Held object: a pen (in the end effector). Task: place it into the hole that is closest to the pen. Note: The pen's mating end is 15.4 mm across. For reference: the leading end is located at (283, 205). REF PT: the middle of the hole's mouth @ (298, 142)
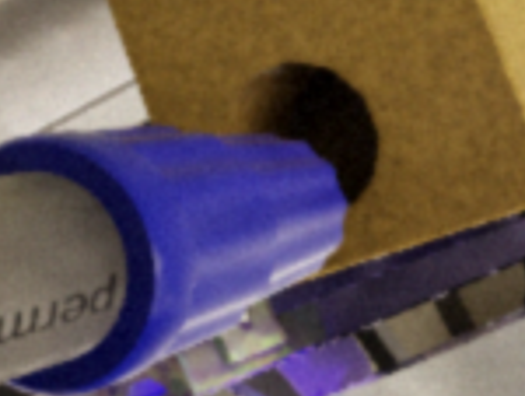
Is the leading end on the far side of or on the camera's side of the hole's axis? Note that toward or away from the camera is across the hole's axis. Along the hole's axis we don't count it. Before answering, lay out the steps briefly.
Leading end at (283, 205), hole at (298, 142)
Gap along the axis ≈ 15.5 mm
Pushed straight in, it lands at (337, 193)
Its miss has a component of 26.8 px towards the camera
Scale that way ≈ 9.35 px/mm
Offset = 26.8 / 9.35 = 2.9 mm
Answer: camera's side
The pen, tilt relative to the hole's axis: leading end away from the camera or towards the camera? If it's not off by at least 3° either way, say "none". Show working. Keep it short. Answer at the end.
If it were straight, the pen would be seen about 21° from end-on
It's seen about 21° from end-on
Its tail end leans 21 - 21 = 0°
Answer: none
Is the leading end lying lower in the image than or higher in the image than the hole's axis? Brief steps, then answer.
Leading end at (283, 205), hole at (298, 142)
Gap along the axis ≈ 15.5 mm
Pushed straight in, it lands at (337, 193)
Its miss has a component of 57.0 px down in the image
Scale that way ≈ 9.82 px/mm
Offset = 57.0 / 9.82 = 5.8 mm
Answer: lower
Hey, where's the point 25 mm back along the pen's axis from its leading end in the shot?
(177, 231)
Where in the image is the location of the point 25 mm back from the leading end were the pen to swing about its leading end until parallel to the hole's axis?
(177, 228)
